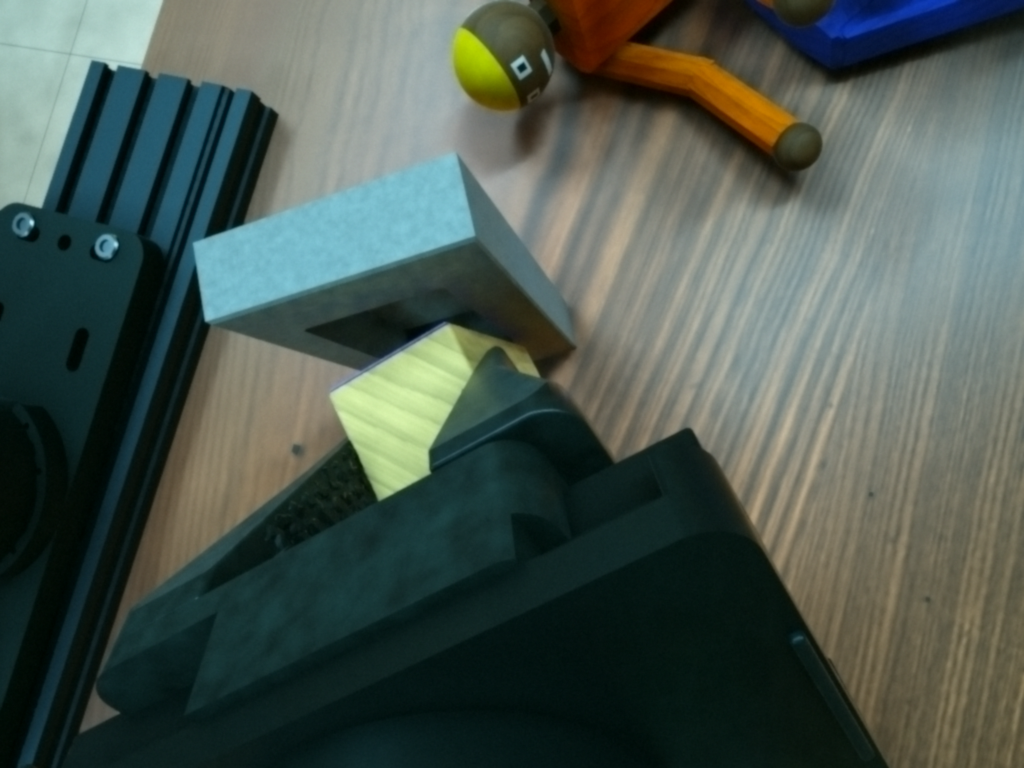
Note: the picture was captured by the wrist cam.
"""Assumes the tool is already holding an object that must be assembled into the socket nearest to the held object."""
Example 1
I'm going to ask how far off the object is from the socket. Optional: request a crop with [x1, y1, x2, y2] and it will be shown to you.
[280, 180, 660, 560]
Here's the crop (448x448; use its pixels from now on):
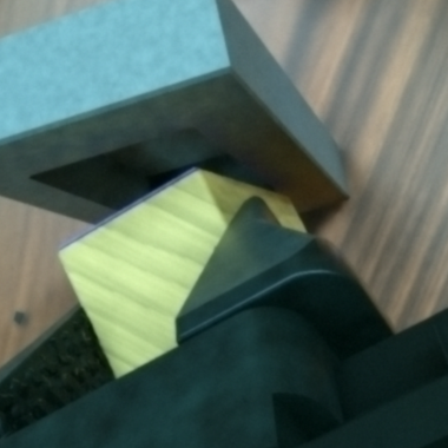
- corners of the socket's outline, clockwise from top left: [25, 177], [192, 126], [279, 191], [158, 225]
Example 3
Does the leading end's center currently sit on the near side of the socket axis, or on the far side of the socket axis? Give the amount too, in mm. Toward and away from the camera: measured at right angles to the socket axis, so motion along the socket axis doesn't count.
0 mm
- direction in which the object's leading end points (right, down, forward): [-0.45, -0.88, 0.15]
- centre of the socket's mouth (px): [171, 185]
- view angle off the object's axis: 78 deg
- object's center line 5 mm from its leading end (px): [197, 237]
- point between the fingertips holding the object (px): [198, 261]
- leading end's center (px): [187, 216]
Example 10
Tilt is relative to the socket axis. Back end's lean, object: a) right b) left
a
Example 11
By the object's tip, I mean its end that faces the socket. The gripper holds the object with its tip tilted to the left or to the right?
The tip is tilted to the left.
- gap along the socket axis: 7 mm
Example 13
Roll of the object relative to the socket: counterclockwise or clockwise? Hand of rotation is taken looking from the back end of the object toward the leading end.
counterclockwise
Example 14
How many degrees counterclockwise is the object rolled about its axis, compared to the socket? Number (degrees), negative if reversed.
+3
